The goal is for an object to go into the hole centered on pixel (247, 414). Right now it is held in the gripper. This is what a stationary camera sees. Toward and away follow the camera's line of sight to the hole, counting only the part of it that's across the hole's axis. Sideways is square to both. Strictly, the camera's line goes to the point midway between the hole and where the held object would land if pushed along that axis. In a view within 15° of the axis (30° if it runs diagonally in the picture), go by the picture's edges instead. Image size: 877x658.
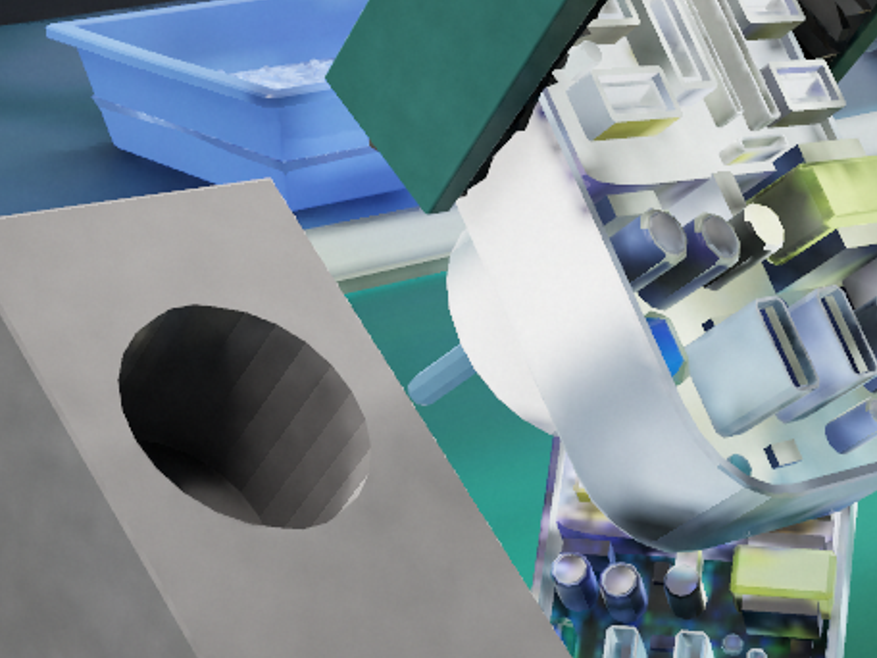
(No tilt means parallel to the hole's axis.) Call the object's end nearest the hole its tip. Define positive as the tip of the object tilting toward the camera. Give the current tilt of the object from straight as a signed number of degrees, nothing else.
-2

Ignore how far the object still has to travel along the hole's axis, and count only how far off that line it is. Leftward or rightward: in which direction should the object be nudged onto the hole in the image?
Leftward

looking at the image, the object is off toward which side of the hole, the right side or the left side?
the right side

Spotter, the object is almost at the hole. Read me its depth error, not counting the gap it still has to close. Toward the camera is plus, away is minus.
-11.9 mm

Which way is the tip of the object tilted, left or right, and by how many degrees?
Left, 12 degrees

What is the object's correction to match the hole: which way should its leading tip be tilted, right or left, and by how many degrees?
Right, 12 degrees

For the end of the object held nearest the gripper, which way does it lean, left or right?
right
